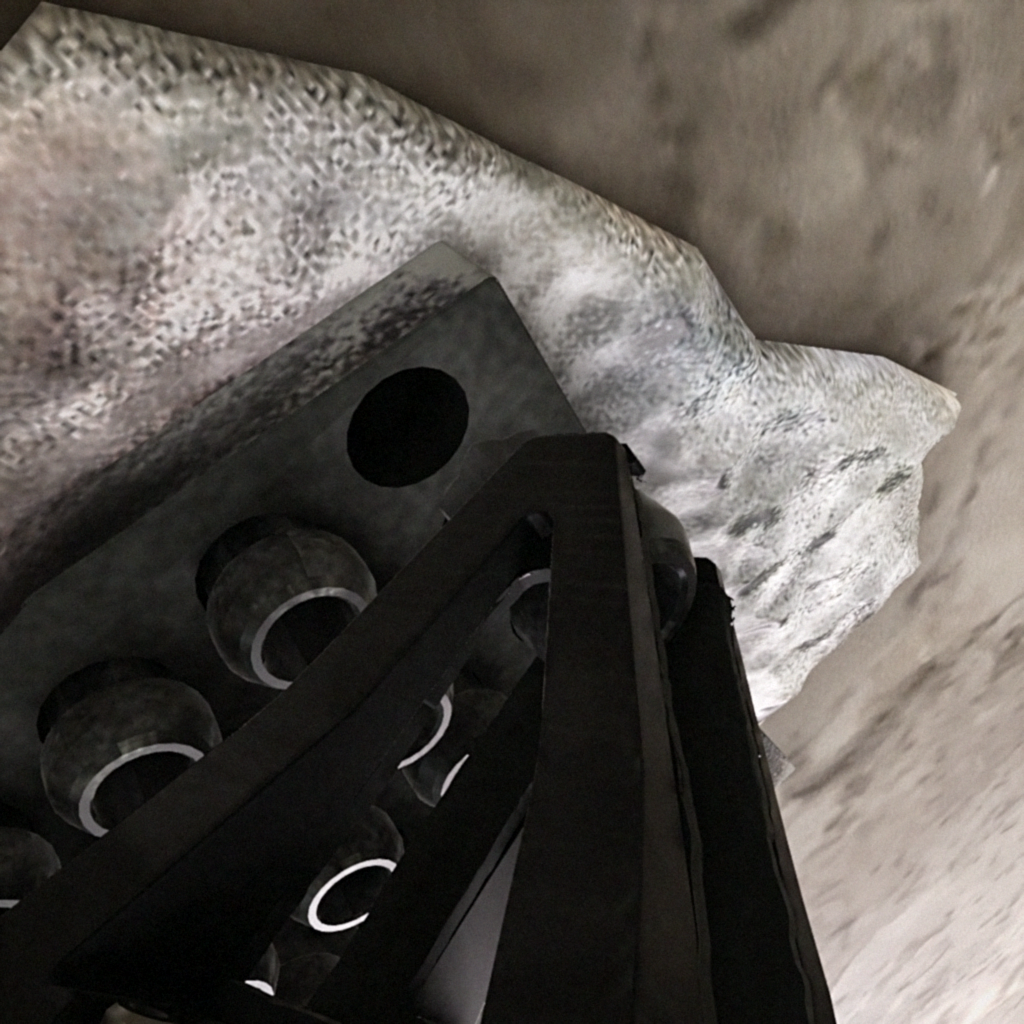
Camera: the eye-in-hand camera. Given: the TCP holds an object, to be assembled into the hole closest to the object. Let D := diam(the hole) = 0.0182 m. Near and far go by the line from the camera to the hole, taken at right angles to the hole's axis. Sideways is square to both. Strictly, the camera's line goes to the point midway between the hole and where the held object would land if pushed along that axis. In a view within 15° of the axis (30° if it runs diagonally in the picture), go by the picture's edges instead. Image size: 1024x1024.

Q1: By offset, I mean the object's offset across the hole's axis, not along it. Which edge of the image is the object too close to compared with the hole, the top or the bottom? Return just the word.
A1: top

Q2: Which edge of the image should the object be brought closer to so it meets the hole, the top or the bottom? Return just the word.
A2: bottom

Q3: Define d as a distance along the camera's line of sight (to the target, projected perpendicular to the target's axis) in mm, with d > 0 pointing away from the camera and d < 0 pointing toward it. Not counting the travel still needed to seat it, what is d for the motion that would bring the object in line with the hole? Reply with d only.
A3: -2.2

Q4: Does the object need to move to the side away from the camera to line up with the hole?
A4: No

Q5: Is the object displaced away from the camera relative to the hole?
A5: Yes

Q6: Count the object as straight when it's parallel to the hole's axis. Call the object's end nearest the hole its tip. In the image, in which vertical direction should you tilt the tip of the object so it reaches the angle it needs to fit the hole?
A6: Up

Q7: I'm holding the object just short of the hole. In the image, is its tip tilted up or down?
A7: Down
